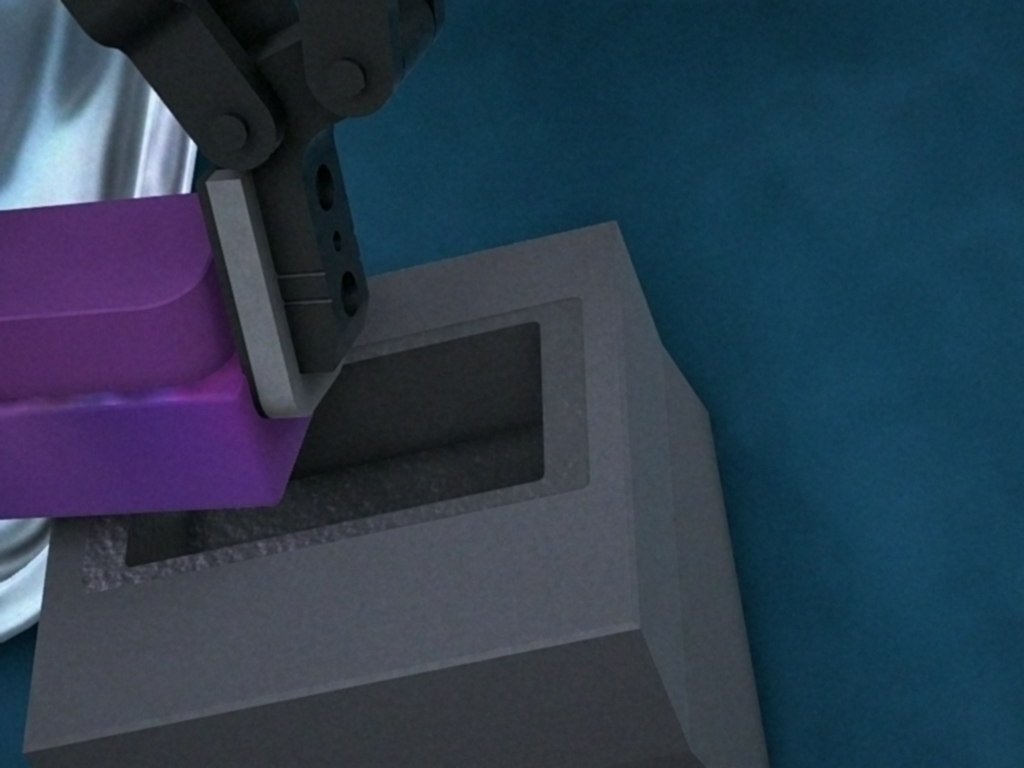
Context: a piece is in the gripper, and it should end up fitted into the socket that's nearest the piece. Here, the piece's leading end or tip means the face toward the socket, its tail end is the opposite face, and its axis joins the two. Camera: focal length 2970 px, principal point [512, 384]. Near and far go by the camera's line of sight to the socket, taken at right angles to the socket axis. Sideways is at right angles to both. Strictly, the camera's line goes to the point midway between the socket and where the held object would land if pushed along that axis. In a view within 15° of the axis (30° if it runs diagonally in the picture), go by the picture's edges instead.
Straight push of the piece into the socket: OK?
Not yet. Tilt the piece's tail end 3° left and 4° toward the camera, pivoting on its leading end. Roll it 11° counterclockwise, as seen from its tail end. Shift the piece 28.5 mm right and 13.4 mm toward the camera. Then guide it straight in.
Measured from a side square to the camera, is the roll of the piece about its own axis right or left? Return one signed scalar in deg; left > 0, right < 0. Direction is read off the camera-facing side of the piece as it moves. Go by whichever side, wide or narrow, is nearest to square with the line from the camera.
34
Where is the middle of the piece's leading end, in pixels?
[117, 446]
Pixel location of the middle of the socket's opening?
[334, 442]
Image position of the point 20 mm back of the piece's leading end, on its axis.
[69, 345]
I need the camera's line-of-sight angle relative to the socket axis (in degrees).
47
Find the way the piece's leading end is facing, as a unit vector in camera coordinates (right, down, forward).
[0.26, 0.74, 0.62]
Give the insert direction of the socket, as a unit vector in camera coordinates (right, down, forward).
[0.29, 0.67, 0.68]
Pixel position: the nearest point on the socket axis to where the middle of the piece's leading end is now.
[317, 408]
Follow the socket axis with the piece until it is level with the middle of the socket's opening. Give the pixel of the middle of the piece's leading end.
[136, 479]
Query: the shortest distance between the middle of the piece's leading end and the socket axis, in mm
31.5
